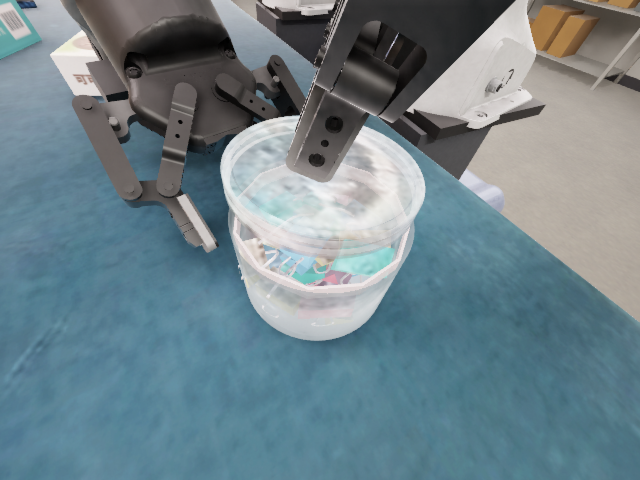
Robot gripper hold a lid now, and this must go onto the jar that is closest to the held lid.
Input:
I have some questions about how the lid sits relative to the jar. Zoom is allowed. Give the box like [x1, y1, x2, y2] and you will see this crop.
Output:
[130, 20, 490, 380]
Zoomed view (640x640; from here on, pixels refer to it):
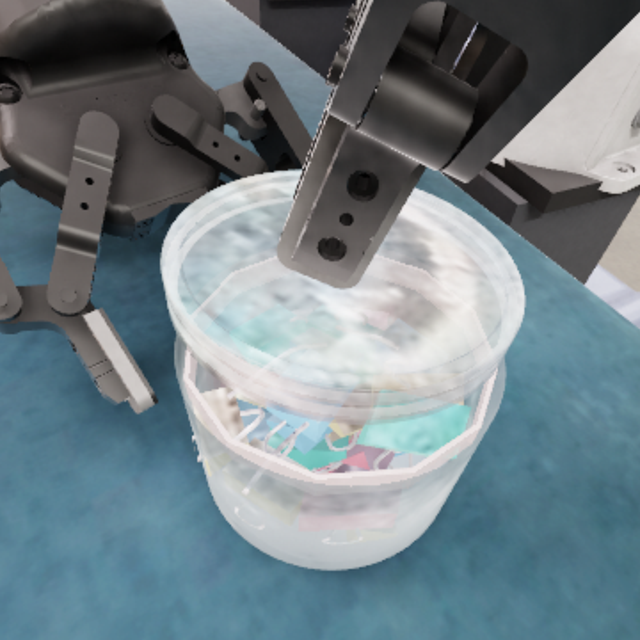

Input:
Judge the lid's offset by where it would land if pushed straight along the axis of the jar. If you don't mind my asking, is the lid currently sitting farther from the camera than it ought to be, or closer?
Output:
farther

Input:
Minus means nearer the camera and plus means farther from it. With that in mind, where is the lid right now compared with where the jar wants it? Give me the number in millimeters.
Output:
+13.3 mm

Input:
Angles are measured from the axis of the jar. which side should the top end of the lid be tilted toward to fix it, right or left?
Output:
left

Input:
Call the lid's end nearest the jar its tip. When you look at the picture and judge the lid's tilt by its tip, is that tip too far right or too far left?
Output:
The tip is too far left.

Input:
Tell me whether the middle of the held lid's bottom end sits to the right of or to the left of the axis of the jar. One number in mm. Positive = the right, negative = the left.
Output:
-1.7

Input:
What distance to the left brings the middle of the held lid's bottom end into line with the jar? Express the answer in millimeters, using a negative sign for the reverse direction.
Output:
-1.7

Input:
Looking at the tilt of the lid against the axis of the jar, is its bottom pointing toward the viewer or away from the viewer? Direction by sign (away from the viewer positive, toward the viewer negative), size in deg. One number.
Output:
-2

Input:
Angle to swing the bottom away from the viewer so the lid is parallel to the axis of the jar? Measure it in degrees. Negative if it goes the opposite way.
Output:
2

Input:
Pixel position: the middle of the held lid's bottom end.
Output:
(343, 288)

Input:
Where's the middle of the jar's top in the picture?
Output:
(342, 341)

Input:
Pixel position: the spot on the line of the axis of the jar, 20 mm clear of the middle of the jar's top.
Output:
(349, 288)

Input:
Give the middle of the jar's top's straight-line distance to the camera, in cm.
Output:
14.3 cm

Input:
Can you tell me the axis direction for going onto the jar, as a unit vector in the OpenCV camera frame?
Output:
[-0.08, 0.62, 0.78]

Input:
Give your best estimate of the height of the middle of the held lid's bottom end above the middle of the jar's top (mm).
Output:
8.9 mm

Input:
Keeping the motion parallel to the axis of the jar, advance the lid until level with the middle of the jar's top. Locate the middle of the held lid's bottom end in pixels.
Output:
(340, 310)

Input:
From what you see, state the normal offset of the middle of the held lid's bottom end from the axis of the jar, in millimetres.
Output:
13.4 mm
